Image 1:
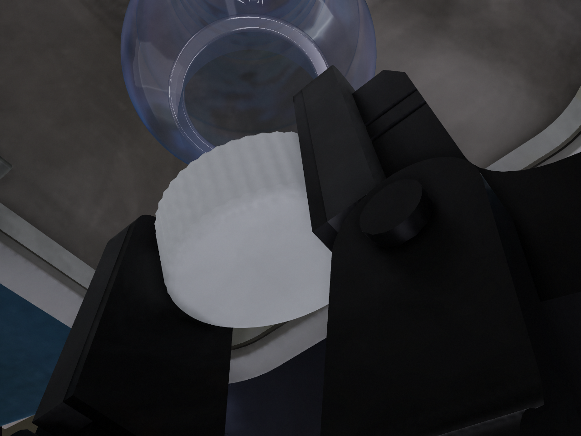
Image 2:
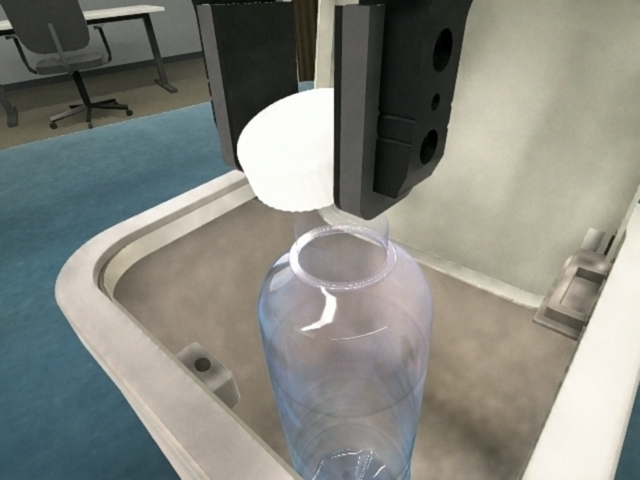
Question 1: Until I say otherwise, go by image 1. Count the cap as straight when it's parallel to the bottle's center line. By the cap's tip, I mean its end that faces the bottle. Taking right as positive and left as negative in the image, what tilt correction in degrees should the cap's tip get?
11°
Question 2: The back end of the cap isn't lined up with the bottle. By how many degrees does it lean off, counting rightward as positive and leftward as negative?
+11°
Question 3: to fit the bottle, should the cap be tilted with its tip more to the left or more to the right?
right
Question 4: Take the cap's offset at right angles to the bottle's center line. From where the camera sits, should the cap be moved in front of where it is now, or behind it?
in front
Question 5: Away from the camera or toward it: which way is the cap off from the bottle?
away
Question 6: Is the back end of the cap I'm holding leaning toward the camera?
No.
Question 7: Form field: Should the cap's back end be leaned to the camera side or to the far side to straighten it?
The back end should be leaned 14° to the camera side.
